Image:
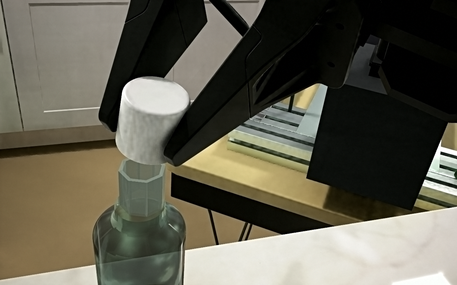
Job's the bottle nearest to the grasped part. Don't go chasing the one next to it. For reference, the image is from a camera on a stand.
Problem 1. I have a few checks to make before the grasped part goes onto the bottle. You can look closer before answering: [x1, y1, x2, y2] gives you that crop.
[80, 70, 260, 250]
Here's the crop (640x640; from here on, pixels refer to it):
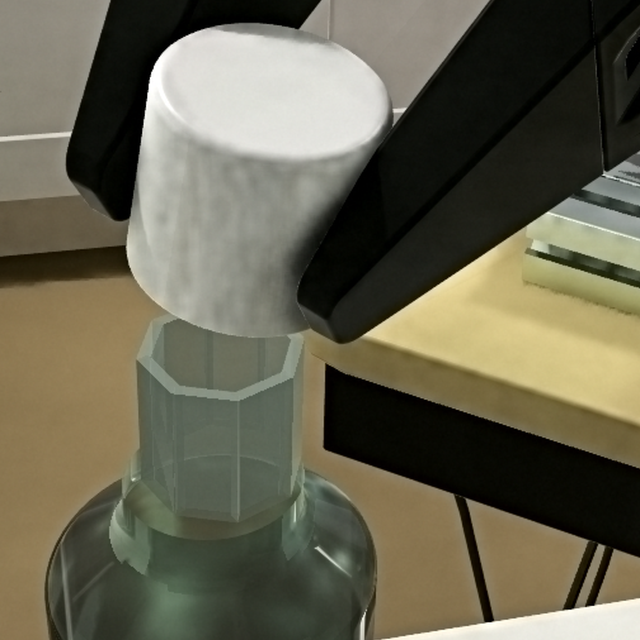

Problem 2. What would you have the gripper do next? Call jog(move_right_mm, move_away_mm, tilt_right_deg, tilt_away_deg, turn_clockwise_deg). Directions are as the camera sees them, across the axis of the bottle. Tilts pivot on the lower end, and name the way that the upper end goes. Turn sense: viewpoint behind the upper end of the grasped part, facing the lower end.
jog(-2.4, 7.0, -7, 6, 0)

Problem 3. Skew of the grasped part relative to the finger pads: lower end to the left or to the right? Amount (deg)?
Left, 1°
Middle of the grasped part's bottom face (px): (244, 259)
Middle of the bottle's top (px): (221, 348)
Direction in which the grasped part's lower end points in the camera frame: [-0.23, 0.75, 0.62]
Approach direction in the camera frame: [-0.09, 0.82, 0.57]
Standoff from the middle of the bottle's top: 17 mm
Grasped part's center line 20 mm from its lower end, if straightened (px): (244, 83)
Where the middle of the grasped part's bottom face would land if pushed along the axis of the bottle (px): (244, 389)
